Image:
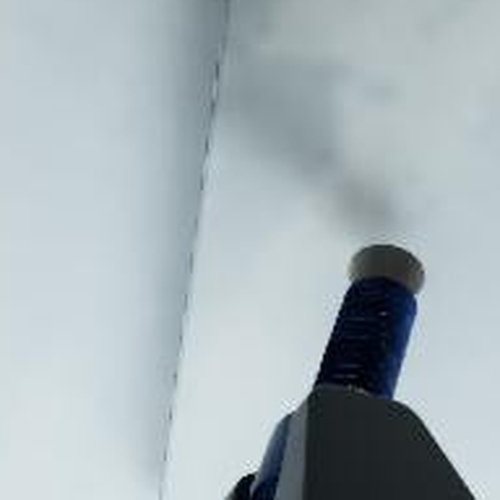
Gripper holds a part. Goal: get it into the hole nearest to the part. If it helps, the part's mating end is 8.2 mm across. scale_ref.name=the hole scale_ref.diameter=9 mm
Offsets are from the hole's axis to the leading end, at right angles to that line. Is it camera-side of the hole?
Yes.

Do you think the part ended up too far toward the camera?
Yes

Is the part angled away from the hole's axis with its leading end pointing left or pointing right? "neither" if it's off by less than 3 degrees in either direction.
right

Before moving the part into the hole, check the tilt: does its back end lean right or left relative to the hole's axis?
left
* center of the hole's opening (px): (385, 274)
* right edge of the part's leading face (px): (417, 310)
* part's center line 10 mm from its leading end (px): (360, 369)
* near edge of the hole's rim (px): (390, 245)
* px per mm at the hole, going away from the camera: 6.3
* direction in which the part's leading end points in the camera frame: [0.19, -0.52, 0.83]
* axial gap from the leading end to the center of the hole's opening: 6.8 mm
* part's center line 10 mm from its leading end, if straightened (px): (369, 371)
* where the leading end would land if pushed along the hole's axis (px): (388, 259)
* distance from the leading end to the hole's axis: 2.4 mm
